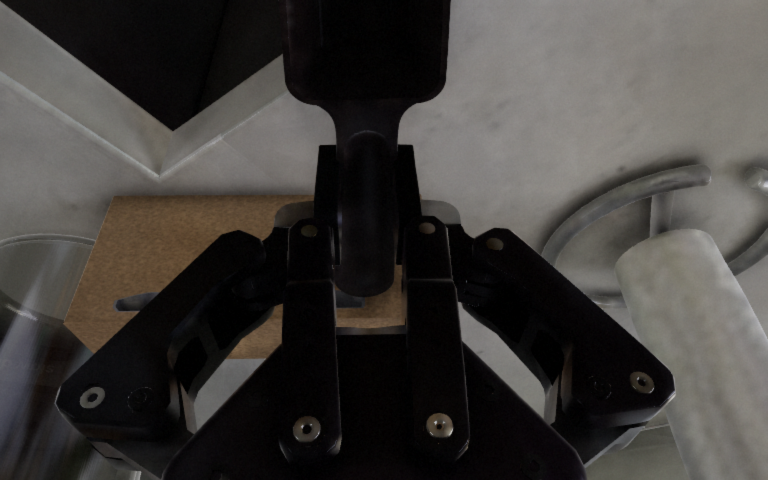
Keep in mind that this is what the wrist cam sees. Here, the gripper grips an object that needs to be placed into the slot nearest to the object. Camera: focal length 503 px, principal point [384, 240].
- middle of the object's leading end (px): [364, 295]
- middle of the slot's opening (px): [329, 299]
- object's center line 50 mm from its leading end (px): [362, 208]
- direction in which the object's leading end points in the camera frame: [-0.02, 0.71, 0.70]
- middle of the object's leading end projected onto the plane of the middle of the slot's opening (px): [364, 297]
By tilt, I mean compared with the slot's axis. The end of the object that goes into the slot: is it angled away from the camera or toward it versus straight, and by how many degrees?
Toward the camera, 8°
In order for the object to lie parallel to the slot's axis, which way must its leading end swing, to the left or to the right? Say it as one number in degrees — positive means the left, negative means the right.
0
